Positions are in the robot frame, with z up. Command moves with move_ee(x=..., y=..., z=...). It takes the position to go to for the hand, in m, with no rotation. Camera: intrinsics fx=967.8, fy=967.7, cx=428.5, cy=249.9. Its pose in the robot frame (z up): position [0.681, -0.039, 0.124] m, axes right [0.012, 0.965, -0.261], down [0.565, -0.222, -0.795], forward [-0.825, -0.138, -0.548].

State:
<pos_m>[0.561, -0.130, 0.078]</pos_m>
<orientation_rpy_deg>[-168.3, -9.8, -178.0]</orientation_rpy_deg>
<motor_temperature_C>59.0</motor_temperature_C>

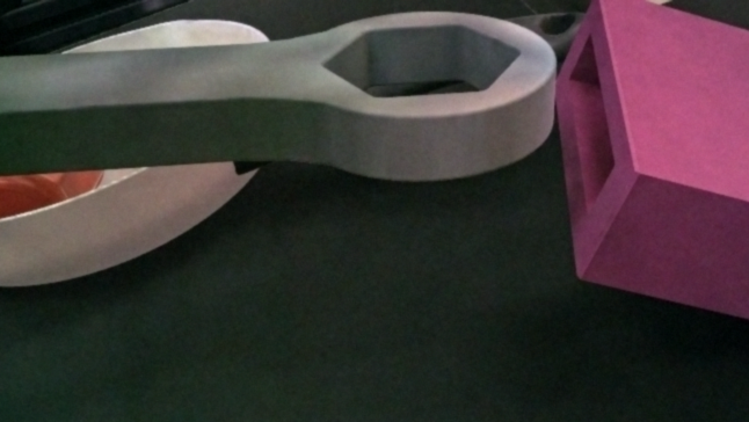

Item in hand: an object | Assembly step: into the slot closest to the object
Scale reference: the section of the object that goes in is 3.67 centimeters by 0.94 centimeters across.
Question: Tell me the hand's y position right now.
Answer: -0.130

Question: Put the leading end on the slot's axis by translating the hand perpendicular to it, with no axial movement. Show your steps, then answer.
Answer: Now at [0.561, -0.130, 0.078]
Move by [-0.014, -0.005, -0.008]
x: 0.561 - 0.014 = 0.547
y: -0.130 - 0.005 = -0.135
z: 0.078 - 0.008 = 0.070
Answer: move_ee(x=0.547, y=-0.135, z=0.070)
